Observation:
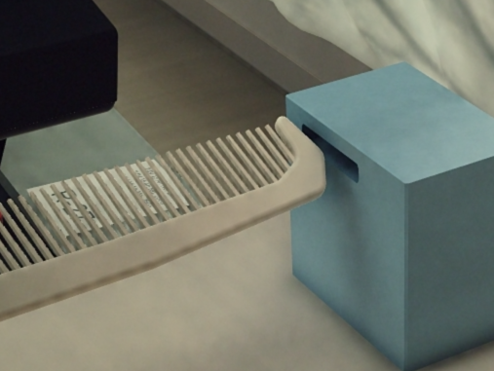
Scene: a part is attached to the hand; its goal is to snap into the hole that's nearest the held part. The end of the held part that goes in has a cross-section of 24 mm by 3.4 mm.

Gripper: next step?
Roll the part 32° anticlockwise, as seen from its rear end. Then slide it straight in.

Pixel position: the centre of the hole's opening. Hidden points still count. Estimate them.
(329, 152)

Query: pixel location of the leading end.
(321, 153)

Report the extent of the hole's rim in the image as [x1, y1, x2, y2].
[301, 122, 358, 184]

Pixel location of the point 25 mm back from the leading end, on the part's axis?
(228, 182)

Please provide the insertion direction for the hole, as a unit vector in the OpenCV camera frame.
[0.84, -0.29, 0.45]

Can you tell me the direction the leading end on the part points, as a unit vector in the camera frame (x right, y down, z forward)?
[0.84, -0.29, 0.45]

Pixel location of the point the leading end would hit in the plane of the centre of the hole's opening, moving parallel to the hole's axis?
(329, 151)

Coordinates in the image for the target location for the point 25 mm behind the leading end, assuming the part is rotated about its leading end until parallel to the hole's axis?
(228, 181)

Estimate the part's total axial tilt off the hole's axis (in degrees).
0
